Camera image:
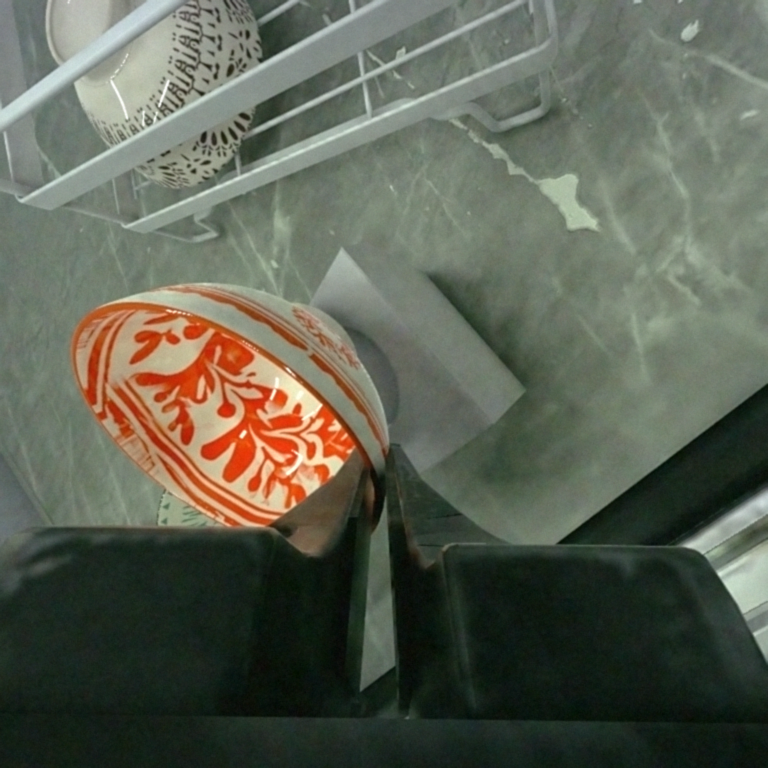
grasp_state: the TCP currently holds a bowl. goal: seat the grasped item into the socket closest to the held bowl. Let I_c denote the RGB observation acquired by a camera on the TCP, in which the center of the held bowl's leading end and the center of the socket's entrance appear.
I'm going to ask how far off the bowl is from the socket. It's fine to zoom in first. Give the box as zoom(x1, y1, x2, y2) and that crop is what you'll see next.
zoom(140, 140, 500, 500)
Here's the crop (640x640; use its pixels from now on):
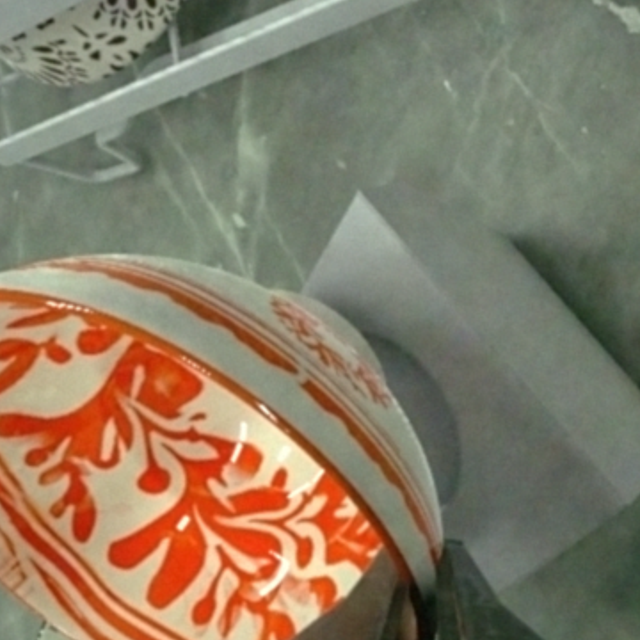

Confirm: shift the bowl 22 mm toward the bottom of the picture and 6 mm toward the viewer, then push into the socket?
Not yet. Tilt the bowl's tail end 21° toward the top of the picture and 5° away from the viewer, pivoting on its leading end. Then make that move, and push it straight in.

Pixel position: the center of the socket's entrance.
[374, 432]

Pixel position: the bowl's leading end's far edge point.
[247, 403]

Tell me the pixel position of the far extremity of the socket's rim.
[313, 456]

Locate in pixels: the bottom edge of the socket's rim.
[418, 525]

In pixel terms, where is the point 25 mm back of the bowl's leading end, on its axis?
[250, 433]

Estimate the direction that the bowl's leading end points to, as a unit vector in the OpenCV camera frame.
[0.34, -0.62, 0.71]

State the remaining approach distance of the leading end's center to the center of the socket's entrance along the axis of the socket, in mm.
9 mm

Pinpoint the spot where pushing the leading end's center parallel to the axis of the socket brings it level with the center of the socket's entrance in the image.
[324, 362]

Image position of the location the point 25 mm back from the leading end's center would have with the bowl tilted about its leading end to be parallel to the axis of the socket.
[222, 403]
